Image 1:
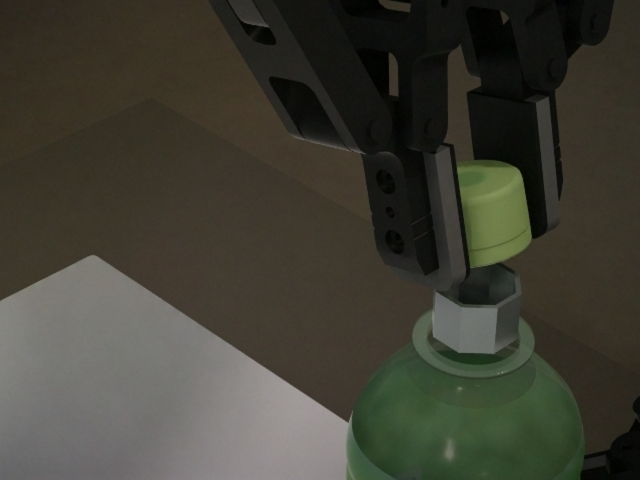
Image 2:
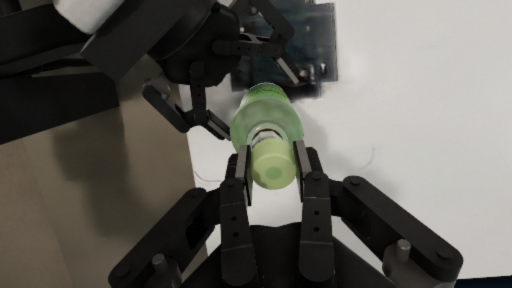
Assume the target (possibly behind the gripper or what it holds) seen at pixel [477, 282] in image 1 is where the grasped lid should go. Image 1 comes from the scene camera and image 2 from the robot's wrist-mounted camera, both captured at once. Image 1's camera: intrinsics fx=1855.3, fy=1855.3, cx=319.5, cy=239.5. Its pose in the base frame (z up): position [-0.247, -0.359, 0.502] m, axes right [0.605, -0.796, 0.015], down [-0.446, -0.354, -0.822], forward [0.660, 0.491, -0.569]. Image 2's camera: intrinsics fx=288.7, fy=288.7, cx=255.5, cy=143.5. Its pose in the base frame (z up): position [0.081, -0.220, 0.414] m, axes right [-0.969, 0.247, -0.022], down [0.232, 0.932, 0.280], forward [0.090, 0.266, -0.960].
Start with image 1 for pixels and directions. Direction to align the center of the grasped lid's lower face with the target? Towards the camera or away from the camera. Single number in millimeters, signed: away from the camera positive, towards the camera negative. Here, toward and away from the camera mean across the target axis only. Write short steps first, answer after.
Image 1: leading end at [475, 244], target at [477, 282]
Image 2: leading end at [272, 156], target at [267, 151]
Let g be the gap along the axis, d the offset away from image 1's camera, and s the offset to the right in image 1
s ≈ -1.5 mm
In image 1 it looks 9.7 mm out along the axis: 0.81 g + 0.58 d = 9.7
In image 2 it looks 3.0 mm across the axis (right is positive): -0.75 d - 0.66 s = 3.0
Solving: g = 13.9 mm, d = -2.7 mm
Final answer: 2.7
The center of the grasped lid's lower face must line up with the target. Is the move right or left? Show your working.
Leading end at [475, 244], target at [477, 282]
Gap along the axis ≈ 13.8 mm
Pushed straight on, it lands at [471, 287]
Its miss has a component of 5.8 px left
Scale that way ≈ 3.85 px/mm
Offset = 5.8 / 3.85 = 1.5 mm
Final answer: right
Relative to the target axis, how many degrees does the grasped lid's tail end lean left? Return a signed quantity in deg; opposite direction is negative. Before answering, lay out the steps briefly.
Leading end at [475, 244]
10 mm back along its center line: [469, 208]
If it were straight, that would be at [477, 211]
The difference has a component of 8.0 px left
At about 3.96 px/mm, that's 8.0 / 3.96 = 2.0 mm
Its tail end leans asin(2.0 / 10) = 12° that way, so its leading end points right
Final answer: 12
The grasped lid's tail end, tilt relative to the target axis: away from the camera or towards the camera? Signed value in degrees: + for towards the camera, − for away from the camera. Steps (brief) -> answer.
If it were straight, the grasped lid would be seen about 55° from end-on
It's seen about 67° from end-on
Its tail end leans 67 - 55 = 12° away from the camera, so its leading end points towards the camera
Final answer: -12
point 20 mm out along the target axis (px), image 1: [482, 219]
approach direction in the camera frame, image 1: [-0.01, 0.82, 0.57]
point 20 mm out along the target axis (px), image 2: [268, 160]
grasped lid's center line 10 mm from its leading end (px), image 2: [273, 165]
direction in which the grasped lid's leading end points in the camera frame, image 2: [0.01, -0.53, 0.85]
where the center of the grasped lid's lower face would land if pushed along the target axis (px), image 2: [271, 150]
